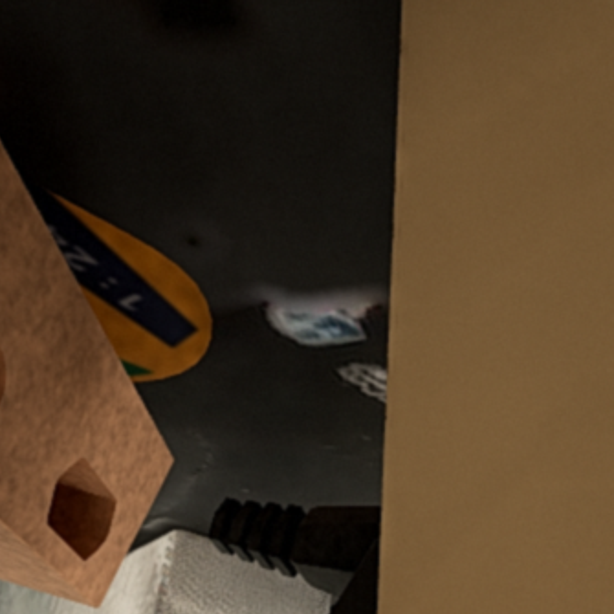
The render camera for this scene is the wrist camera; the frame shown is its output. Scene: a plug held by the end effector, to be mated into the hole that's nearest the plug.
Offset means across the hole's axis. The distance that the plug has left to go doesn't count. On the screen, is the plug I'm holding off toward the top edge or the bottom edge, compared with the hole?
top

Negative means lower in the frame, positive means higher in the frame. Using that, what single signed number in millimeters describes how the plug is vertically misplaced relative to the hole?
+5.3 mm

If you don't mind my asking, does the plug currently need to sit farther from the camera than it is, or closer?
farther

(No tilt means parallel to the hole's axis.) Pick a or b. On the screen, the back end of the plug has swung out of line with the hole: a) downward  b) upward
b

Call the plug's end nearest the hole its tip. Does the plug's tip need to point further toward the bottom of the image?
No

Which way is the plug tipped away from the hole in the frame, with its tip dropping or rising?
dropping

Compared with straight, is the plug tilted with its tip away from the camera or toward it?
It's tilted with its tip away from the camera.
